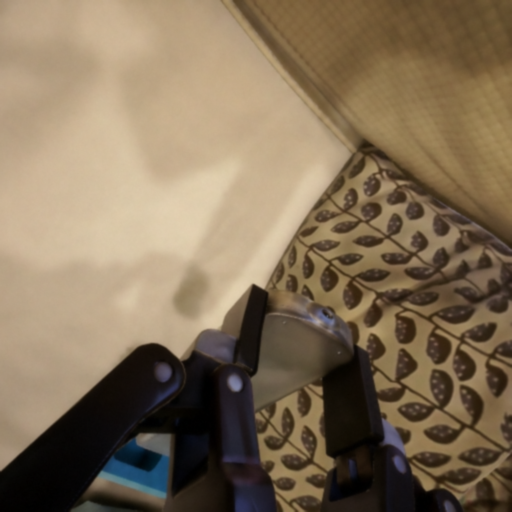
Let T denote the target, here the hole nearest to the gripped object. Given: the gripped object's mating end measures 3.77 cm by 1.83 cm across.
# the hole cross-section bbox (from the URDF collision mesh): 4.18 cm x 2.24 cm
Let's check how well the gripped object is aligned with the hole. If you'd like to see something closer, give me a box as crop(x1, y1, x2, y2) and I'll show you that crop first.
crop(40, 332, 220, 512)
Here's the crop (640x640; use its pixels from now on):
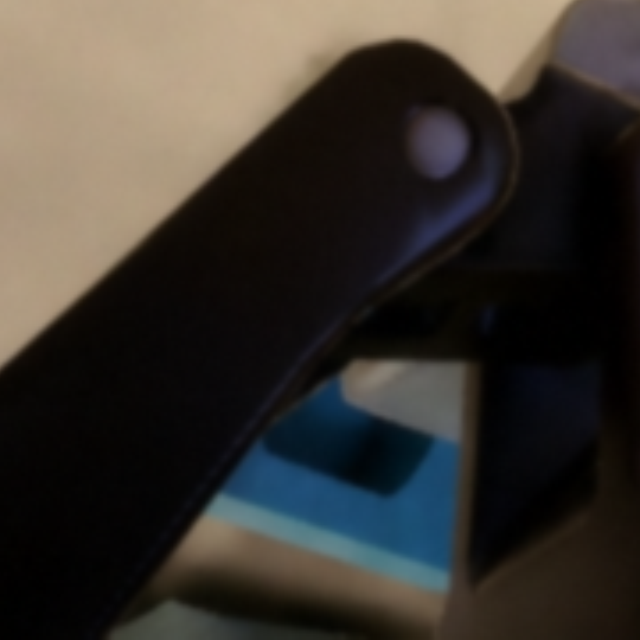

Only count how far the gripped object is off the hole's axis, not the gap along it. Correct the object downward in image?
Yes

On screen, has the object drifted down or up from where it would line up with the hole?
Up

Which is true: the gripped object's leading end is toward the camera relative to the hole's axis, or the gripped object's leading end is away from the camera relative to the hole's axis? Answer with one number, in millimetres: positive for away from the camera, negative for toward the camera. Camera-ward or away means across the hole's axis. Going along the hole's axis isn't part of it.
-13

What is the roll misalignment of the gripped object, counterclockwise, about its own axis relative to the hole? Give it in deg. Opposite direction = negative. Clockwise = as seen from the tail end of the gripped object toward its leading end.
-1.6

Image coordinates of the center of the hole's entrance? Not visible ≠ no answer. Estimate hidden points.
(351,417)

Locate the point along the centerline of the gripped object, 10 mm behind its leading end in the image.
(425,379)

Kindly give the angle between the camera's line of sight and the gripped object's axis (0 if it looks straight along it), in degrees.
24.0°

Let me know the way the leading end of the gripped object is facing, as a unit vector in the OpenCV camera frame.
[-0.56, 0.60, 0.57]

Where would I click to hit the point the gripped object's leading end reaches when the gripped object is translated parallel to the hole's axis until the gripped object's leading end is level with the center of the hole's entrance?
(296,403)

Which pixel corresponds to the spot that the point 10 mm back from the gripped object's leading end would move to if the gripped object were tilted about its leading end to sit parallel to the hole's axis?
(432,392)

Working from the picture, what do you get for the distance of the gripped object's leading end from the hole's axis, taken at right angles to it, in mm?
13 mm
